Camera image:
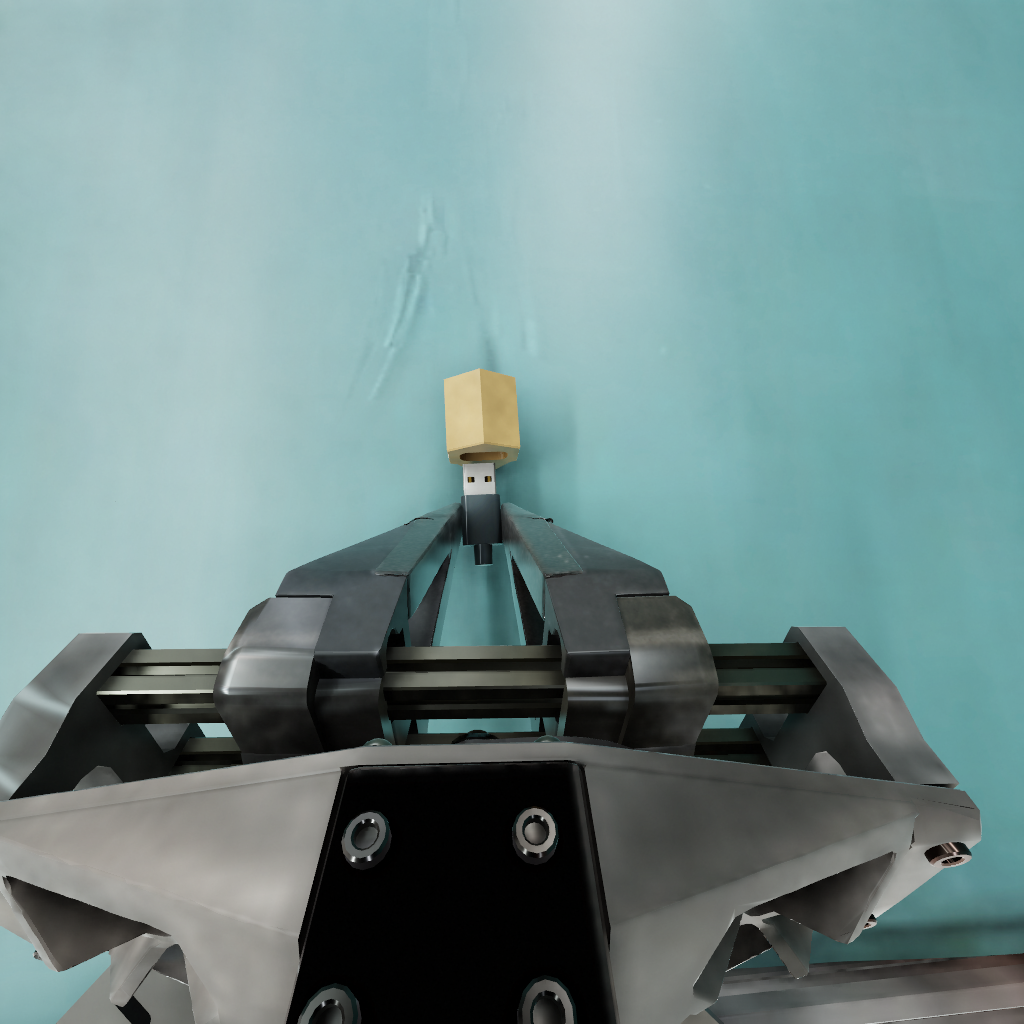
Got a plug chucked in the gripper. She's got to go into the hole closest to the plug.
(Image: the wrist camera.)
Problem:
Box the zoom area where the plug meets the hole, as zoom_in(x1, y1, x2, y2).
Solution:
zoom_in(380, 390, 570, 580)
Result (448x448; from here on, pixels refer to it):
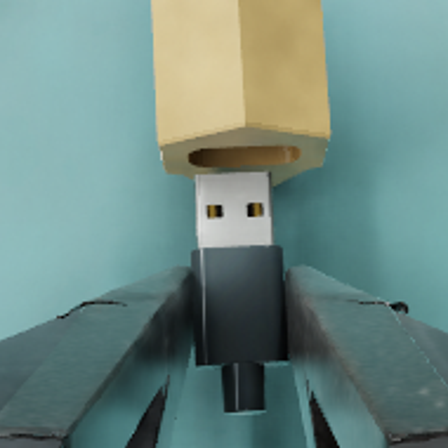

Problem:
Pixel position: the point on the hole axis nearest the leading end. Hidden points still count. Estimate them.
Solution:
x=245, y=166

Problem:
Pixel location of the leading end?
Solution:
x=233, y=177

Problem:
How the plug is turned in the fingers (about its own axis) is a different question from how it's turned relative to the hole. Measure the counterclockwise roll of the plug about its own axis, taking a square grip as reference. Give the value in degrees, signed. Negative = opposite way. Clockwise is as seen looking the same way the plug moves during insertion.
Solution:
-1

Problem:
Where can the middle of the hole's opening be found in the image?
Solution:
x=244, y=156

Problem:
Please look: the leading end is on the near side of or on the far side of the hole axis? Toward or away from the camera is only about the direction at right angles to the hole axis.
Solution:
Far side

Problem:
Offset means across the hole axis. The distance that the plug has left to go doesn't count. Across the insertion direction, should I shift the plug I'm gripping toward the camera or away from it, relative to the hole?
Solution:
I should shift it toward the camera.

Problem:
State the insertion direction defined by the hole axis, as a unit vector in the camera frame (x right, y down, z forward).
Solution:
[-0.07, -0.98, 0.17]

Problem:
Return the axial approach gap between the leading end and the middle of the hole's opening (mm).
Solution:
1.6 mm

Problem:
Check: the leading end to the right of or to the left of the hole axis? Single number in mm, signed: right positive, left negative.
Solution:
-2.0

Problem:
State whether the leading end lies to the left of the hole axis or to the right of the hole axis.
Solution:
Left

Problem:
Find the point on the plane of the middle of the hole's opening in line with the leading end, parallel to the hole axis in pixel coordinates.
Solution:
x=232, y=167

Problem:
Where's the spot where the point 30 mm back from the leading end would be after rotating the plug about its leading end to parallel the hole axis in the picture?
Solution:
x=243, y=367

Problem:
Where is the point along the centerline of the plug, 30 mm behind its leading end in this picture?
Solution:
x=242, y=367
